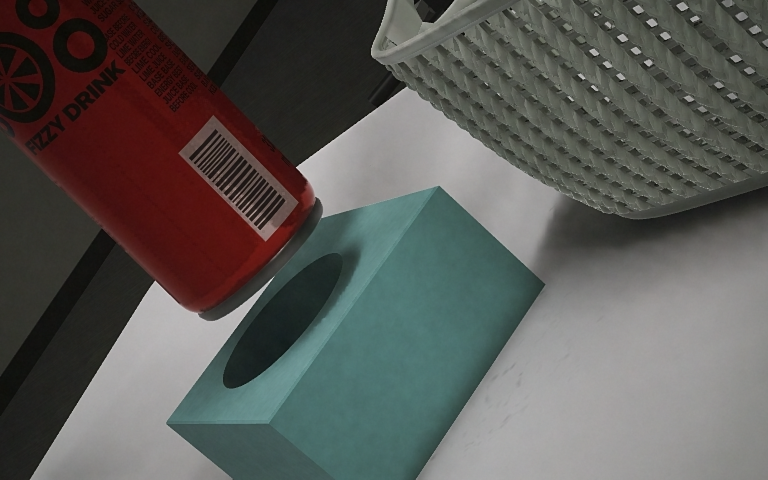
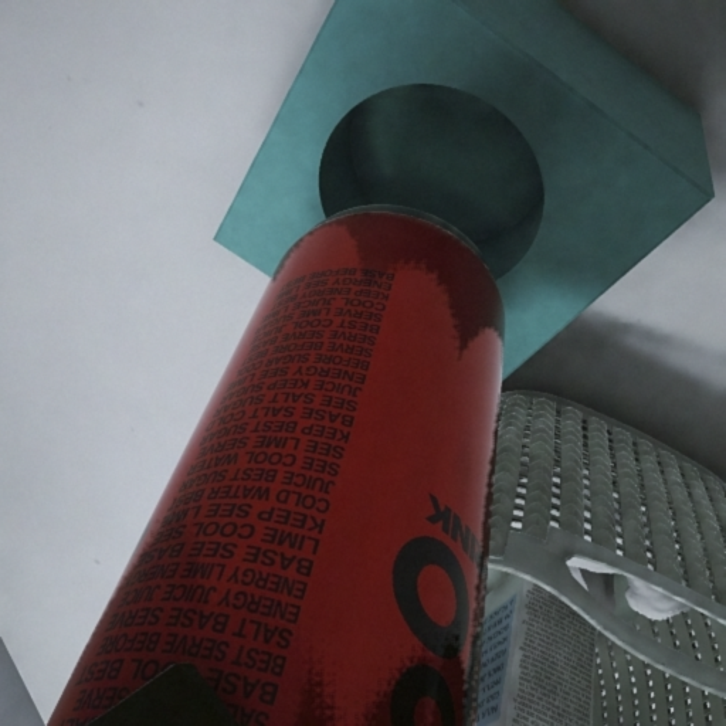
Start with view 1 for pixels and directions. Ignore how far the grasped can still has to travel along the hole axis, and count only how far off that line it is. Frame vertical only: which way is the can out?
Toward the top
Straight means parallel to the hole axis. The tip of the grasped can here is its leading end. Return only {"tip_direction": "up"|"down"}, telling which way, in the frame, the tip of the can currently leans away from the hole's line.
{"tip_direction": "down"}
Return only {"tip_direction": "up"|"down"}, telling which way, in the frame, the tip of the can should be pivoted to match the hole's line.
{"tip_direction": "up"}
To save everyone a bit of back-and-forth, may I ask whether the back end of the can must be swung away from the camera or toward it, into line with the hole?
Toward
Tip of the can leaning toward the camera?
Yes
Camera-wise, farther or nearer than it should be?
Nearer
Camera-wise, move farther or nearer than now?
Farther
